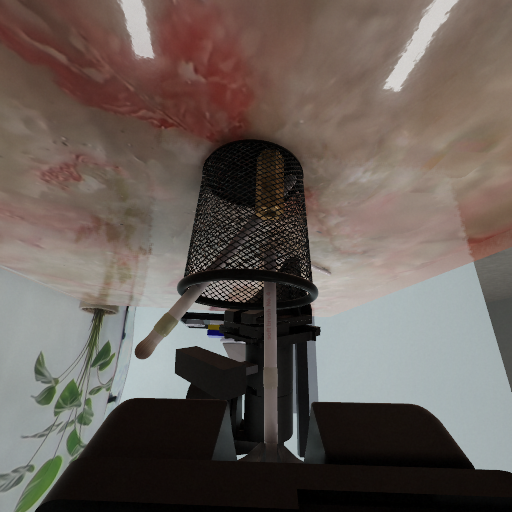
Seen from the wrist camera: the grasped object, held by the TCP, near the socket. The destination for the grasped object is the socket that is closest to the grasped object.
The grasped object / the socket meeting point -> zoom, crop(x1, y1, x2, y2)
crop(220, 190, 320, 290)
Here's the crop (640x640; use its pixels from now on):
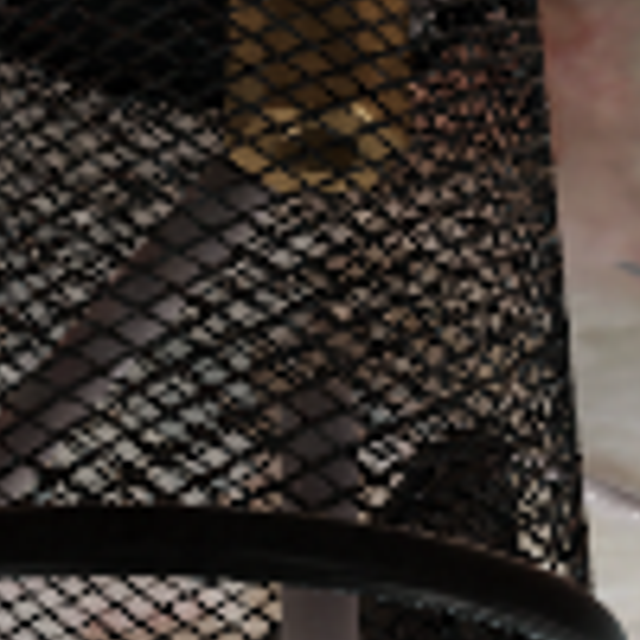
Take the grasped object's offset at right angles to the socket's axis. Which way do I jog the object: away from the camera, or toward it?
toward
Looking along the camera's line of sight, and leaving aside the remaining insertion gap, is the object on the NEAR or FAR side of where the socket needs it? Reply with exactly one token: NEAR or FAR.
FAR
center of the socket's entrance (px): (316, 150)
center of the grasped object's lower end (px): (317, 375)
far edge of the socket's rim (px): (316, 172)
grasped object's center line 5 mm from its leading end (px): (318, 425)
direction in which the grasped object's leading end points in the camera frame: [0.01, -0.96, 0.28]
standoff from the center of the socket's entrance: 22.1 mm
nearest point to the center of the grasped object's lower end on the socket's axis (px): (314, 354)
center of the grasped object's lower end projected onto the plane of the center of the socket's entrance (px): (320, 176)
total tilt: 5.7 degrees
